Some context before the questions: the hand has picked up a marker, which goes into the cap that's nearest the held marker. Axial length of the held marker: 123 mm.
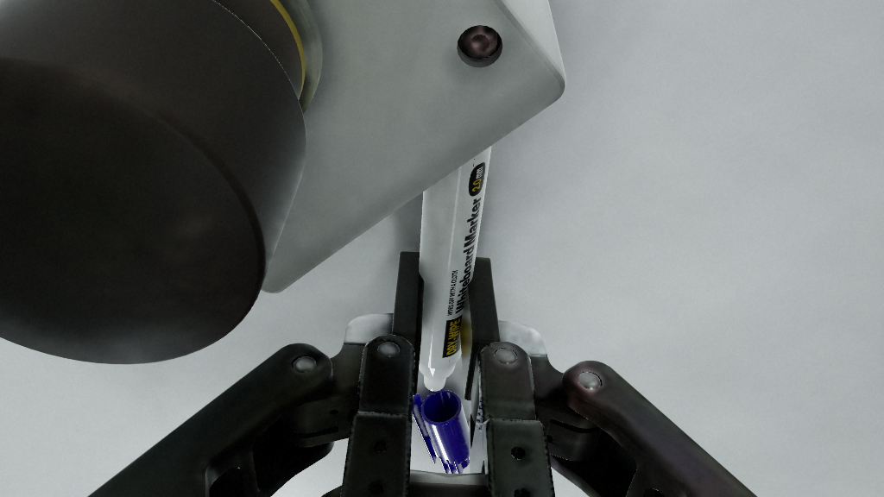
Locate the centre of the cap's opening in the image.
x=440, y=406
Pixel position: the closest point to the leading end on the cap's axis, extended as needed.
x=433, y=385
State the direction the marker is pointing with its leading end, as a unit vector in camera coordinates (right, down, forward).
[-0.06, 0.67, 0.74]
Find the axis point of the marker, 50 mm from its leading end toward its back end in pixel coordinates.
x=442, y=308
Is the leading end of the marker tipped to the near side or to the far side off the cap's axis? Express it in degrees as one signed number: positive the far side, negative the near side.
11
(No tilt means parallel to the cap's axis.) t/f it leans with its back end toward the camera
true
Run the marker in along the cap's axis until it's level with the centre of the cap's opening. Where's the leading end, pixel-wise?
x=440, y=413
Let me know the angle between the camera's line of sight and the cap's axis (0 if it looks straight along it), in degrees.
37°
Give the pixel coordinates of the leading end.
x=433, y=392
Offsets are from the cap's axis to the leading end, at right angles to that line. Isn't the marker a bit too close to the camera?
Yes
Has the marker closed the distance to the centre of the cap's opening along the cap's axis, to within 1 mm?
No
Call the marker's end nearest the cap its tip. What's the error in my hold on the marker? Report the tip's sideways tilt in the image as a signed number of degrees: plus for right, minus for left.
-12°
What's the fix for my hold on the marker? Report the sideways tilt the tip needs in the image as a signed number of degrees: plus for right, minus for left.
12°
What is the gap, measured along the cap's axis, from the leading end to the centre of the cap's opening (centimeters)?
1.29 cm
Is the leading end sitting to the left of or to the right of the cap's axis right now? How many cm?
Left, 0.09 cm
